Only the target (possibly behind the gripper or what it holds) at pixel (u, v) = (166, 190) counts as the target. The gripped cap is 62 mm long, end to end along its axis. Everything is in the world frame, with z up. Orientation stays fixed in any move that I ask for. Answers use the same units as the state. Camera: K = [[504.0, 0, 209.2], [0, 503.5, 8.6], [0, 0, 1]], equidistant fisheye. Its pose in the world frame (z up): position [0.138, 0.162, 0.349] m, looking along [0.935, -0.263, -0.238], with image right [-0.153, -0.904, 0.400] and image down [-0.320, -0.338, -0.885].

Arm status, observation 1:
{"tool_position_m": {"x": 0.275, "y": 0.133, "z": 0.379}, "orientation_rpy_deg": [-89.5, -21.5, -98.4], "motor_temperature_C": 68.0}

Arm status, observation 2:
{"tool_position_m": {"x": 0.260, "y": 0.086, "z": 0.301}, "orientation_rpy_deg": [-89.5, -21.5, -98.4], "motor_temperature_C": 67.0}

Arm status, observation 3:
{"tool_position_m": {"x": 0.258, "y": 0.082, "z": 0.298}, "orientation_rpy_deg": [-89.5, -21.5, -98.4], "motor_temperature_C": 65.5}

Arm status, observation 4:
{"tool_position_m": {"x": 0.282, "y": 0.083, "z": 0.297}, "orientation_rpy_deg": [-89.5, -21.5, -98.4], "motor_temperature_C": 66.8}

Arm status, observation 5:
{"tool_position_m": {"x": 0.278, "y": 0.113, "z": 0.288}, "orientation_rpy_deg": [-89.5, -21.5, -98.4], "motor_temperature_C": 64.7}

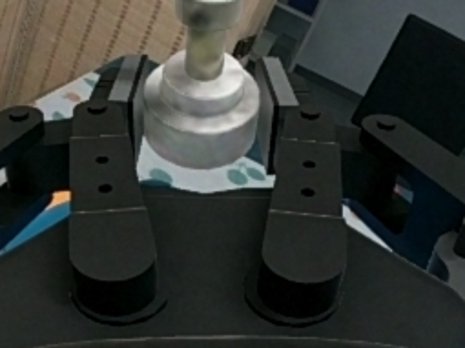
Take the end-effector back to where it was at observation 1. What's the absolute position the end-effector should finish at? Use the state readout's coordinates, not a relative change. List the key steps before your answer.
Now at {"x": 0.278, "y": 0.113, "z": 0.288}
Move by {"x": -0.003, "y": 0.020, "z": 0.091}
x: 0.278 - 0.003 = 0.275
y: 0.113 + 0.020 = 0.133
z: 0.288 + 0.091 = 0.379
=> {"x": 0.275, "y": 0.133, "z": 0.379}

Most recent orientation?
[-89.5, -21.5, -98.4]

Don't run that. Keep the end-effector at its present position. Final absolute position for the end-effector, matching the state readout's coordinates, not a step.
{"x": 0.278, "y": 0.113, "z": 0.288}
